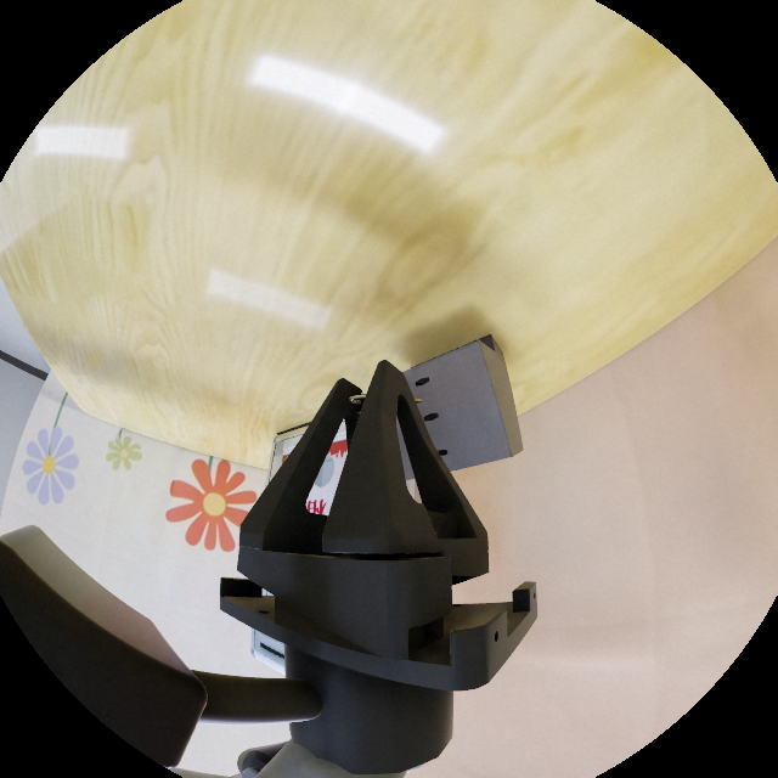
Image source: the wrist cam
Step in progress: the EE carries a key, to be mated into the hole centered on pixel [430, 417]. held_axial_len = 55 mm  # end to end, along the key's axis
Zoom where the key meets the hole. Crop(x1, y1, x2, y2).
crop(350, 340, 480, 470)
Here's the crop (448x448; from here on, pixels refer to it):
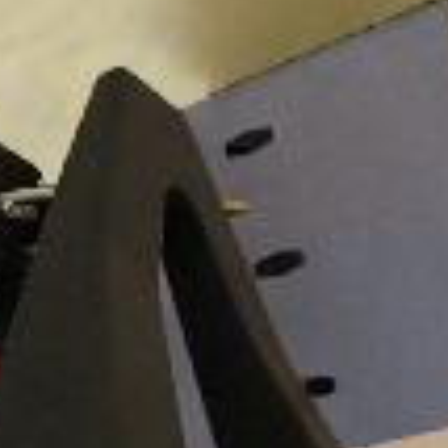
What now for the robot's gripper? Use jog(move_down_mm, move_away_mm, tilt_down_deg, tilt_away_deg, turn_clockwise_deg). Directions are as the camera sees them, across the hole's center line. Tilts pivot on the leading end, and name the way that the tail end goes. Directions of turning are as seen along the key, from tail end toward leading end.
jog(8.6, 3.3, -3, 1, 0)
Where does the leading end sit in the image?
[242, 209]
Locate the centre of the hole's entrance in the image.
[278, 264]
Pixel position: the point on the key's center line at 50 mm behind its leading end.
[31, 212]
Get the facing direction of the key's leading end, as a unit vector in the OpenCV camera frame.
[0.57, 0.03, 0.82]
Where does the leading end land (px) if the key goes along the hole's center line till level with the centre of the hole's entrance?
[298, 215]
